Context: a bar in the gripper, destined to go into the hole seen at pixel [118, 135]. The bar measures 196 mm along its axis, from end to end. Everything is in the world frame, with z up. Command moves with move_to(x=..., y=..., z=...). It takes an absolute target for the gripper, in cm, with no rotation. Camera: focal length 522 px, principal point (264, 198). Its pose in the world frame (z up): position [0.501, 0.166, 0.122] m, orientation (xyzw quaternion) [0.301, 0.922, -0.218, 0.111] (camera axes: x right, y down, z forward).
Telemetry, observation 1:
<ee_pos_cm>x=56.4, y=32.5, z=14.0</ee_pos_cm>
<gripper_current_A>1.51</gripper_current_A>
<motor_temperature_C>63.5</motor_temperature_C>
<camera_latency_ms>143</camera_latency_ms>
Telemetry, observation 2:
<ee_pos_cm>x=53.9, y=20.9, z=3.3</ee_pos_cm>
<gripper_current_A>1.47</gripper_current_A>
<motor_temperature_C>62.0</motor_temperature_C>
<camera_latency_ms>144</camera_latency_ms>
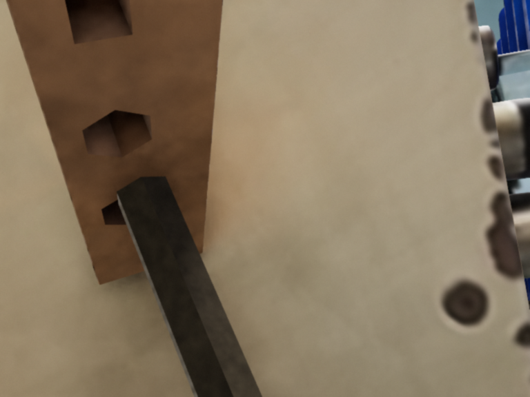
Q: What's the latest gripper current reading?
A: 1.47 A

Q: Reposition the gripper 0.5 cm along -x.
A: move_to(x=53.4, y=20.9, z=3.3)

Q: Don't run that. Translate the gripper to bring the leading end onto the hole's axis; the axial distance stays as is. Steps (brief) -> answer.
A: Now at x=53.9, y=20.9, z=3.3
Move by x=-0.3, y=0.0, z=0.9
x: 53.9 - 0.3 = 53.6
y: 20.9 + 0.0 = 20.9
z: 3.3 + 0.9 = 4.2
Answer: move_to(x=53.6, y=20.9, z=4.2)
